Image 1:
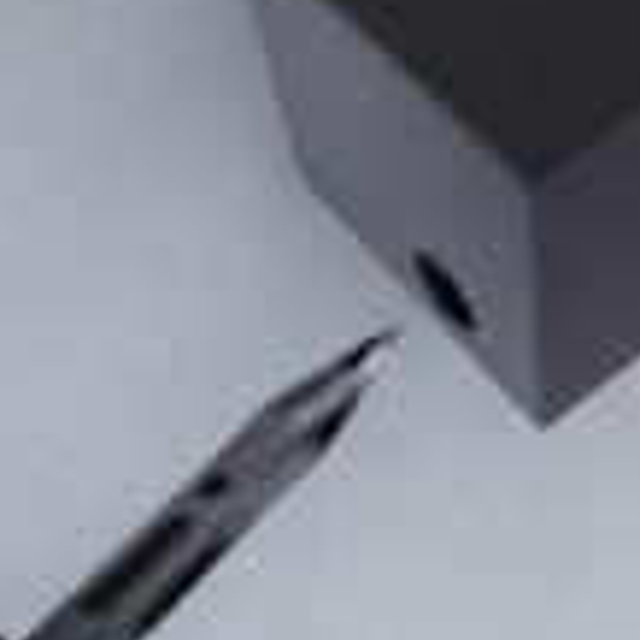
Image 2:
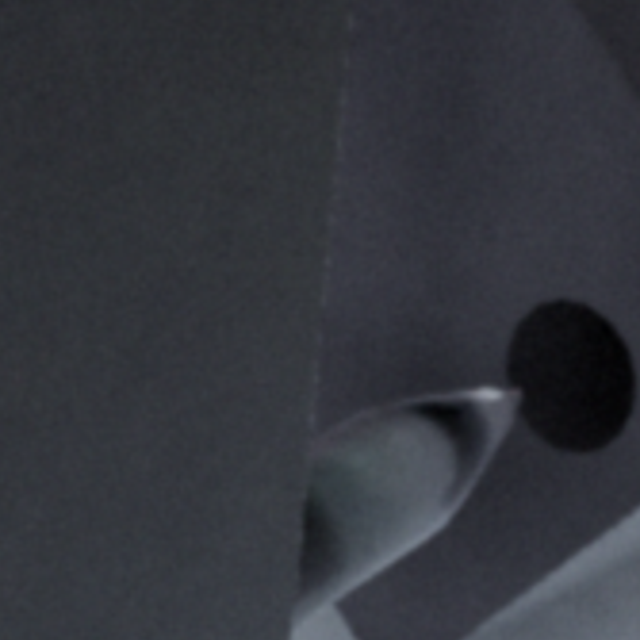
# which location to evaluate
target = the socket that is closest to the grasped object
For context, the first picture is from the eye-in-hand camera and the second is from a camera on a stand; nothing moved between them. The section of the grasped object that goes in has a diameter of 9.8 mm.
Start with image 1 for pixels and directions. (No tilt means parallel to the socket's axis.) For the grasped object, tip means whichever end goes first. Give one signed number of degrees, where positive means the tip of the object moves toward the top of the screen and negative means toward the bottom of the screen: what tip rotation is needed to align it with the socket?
-9
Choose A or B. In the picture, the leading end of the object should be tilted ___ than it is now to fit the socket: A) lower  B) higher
A
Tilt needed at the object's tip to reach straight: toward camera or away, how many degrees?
Away, 4°
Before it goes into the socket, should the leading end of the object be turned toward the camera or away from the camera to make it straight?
away
